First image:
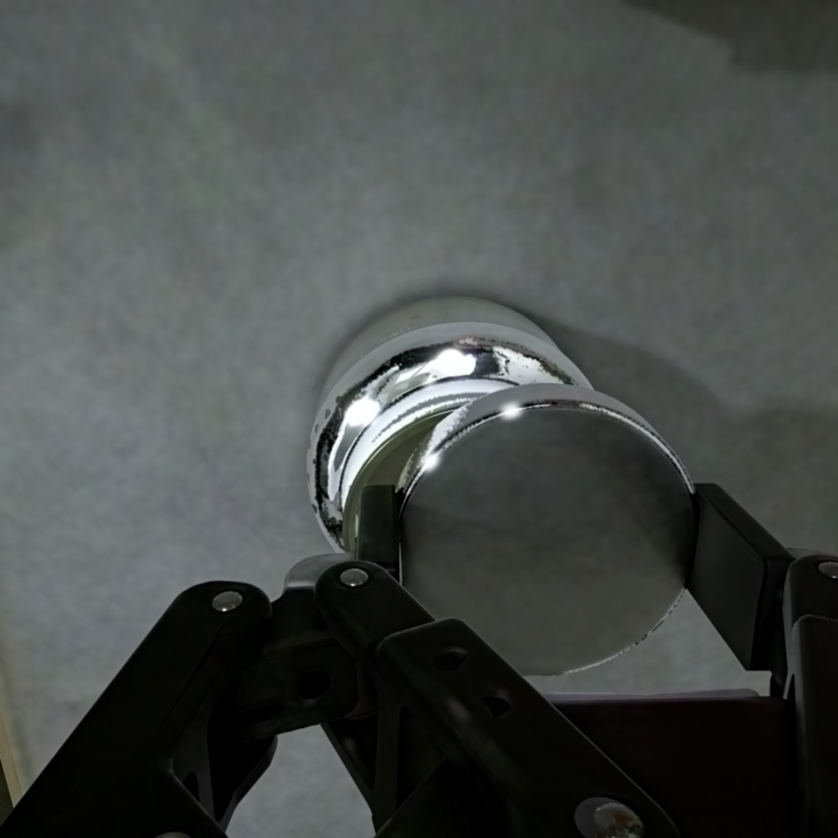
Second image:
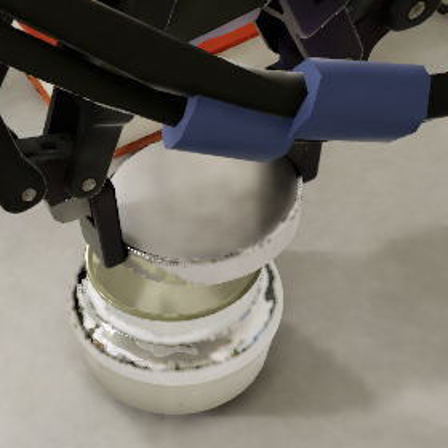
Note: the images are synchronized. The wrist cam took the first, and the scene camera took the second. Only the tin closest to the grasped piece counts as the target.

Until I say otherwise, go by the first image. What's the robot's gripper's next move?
Swing the grasped piece's back end 4° farther from the camera, pivoting on its leading end. Shift the grasped piece 13.3 mm left and 0.8 mm farther from the camera. Then push it straight on.
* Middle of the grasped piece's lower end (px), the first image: (537, 522)
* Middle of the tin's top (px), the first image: (476, 529)
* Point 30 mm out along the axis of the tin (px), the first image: (498, 611)
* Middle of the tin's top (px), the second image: (169, 249)
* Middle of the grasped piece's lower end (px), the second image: (195, 215)
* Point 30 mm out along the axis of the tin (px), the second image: (171, 191)
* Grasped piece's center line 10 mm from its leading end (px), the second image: (194, 195)
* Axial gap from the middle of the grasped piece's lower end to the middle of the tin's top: 6.0 mm
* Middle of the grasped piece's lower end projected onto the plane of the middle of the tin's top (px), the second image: (194, 226)
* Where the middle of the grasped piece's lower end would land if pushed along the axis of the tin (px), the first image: (531, 508)
